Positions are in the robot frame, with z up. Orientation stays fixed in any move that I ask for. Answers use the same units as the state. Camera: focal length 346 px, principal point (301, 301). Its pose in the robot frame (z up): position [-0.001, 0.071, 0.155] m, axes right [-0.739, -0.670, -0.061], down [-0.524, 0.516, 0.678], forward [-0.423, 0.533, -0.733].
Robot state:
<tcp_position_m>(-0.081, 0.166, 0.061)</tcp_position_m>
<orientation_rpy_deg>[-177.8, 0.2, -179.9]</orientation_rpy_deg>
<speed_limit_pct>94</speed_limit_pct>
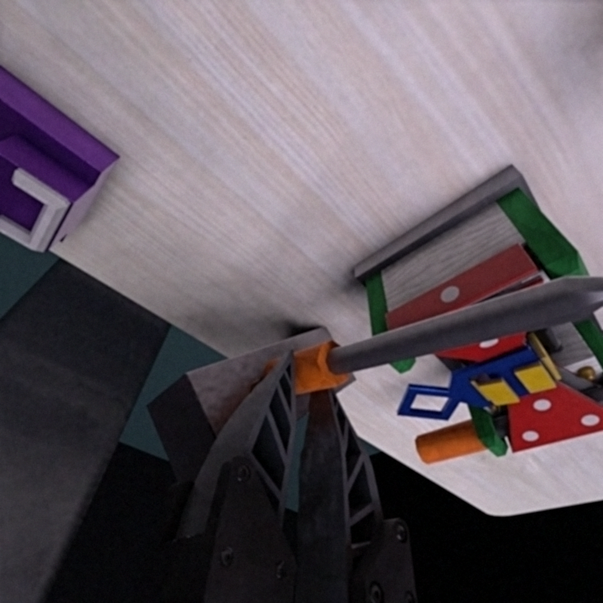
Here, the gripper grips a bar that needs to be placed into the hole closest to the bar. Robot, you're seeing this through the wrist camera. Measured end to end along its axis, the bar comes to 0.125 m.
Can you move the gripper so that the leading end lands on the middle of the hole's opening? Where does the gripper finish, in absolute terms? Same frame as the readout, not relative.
(-0.079, 0.170, 0.071)

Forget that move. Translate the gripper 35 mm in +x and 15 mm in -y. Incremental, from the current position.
(0.035, -0.015, 0.000)
